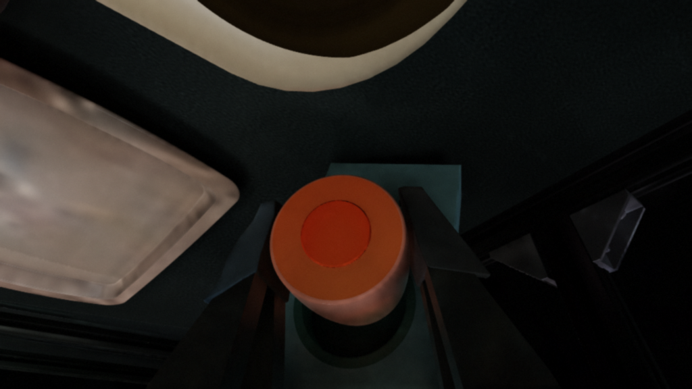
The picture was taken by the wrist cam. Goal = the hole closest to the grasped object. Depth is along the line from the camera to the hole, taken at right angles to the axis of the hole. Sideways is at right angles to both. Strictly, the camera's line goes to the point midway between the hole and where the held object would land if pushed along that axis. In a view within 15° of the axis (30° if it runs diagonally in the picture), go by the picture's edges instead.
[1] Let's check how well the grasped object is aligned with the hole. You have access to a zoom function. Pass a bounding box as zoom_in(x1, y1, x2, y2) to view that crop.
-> zoom_in(160, 89, 460, 389)
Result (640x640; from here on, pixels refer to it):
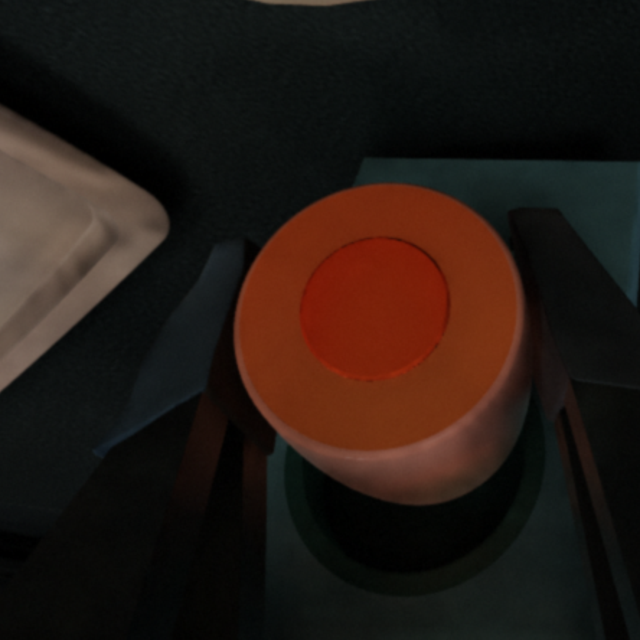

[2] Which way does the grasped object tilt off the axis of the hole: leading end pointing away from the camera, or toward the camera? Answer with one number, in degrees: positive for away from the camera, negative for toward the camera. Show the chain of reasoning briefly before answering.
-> If it were straight, the grasped object would be seen about 29° from end-on
It's seen about 17° from end-on
Its back end leans 29 - 17 = 12° toward the camera, so its leading end points away from the camera
=> 12

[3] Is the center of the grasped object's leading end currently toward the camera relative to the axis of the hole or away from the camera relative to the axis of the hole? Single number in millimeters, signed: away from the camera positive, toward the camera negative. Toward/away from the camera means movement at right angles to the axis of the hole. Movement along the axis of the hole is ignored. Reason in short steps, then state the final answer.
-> Leading end at (419, 393), hole at (410, 449)
Gap along the axis ≈ 12.7 mm
Pushed straight in, it lands at (435, 423)
Its miss has a component of 9.1 px away from the camera
Scale that way ≈ 5.11 px/mm
Offset = 9.1 / 5.11 = 1.8 mm
=> 1.8
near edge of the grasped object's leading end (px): (476, 489)
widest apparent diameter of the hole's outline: 234 px
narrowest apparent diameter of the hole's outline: 213 px
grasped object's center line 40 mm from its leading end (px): (373, 305)
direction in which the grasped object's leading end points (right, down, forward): [0.17, 0.47, 0.87]
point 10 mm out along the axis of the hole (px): (396, 427)
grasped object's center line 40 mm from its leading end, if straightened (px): (347, 258)
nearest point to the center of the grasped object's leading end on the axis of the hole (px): (392, 420)
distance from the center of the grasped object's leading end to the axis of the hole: 6.5 mm
